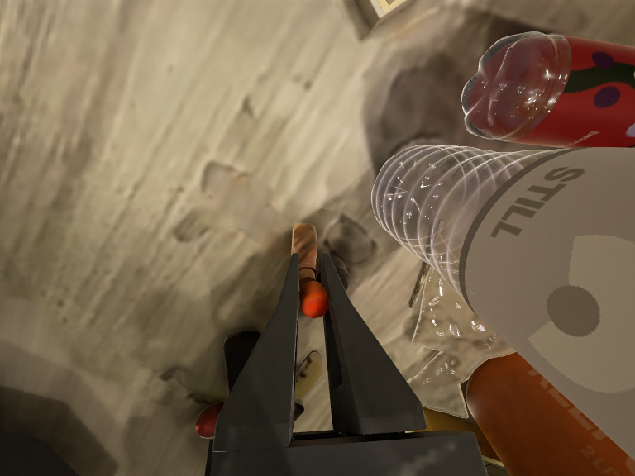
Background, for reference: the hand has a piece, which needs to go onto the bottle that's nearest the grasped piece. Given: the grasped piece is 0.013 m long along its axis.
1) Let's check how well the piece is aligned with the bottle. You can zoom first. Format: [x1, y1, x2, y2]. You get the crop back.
[250, 260, 350, 360]
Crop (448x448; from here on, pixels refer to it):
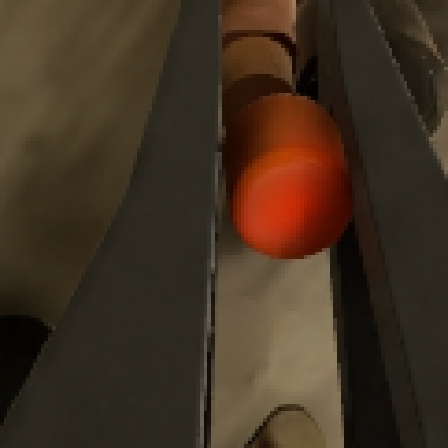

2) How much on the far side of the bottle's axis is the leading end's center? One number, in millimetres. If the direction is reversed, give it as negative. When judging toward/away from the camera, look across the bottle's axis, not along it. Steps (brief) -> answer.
Leading end at [280, 145], bottle at [259, 108]
Gap along the axis ≈ 12.1 mm
Pushed straight on, it lands at [272, 87]
Its miss has a component of 19.3 px closer to the camera
Scale that way ≈ 7.57 px/mm
Offset = 19.3 / 7.57 = 2.5 mm
Answer: -2.5

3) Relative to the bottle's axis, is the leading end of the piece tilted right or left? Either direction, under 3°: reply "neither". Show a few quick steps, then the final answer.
Leading end at [280, 145]
10 mm back along its center line: [289, 191]
If it were straight, that would be at [289, 201]
The difference has a component of 1.5 px right
At about 10.33 px/mm, that's 1.5 / 10.33 = 0.1 mm
Its rear end leans asin(0.1 / 10) = 1° that way, so its leading end points left
Answer: neither

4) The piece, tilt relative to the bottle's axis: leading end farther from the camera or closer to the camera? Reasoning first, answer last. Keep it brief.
If it were straight, the piece would be seen about 33° from end-on
It's seen about 27° from end-on
Its rear end leans 33 - 27 = 6° closer to the camera, so its leading end points farther from the camera
Answer: farther

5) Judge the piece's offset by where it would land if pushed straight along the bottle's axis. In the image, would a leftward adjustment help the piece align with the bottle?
Yes

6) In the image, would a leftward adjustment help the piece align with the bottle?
Yes

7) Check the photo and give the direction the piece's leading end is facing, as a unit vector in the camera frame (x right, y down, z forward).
[-0.10, -0.24, 0.96]

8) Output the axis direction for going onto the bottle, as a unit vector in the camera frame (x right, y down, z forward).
[-0.10, -0.35, 0.93]

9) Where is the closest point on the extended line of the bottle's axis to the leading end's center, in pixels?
[266, 168]
